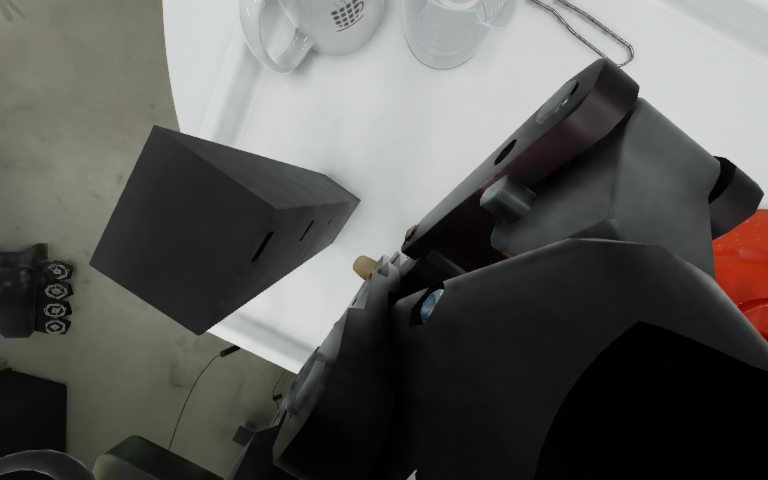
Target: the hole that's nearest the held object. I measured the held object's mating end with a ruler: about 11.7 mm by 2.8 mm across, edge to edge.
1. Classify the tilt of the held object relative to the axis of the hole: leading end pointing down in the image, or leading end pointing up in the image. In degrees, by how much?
Up, 1 degree

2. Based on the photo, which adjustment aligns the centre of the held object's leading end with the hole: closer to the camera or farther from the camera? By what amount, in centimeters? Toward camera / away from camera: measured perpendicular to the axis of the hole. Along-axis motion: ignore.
Hard to tell from this view: somewhere between 0.50 cm closer and 0.50 cm farther. I'd look again from closer, or from another side.

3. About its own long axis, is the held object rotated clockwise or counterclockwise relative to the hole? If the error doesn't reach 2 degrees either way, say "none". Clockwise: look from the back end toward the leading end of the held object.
Clockwise
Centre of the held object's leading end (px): (355, 260)
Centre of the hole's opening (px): (306, 230)
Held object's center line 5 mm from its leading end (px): (363, 266)
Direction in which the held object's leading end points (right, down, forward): [-0.81, -0.58, -0.06]
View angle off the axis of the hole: 78 degrees
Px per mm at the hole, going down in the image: 2.0
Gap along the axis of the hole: 2.85 cm
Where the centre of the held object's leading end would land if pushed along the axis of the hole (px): (308, 227)
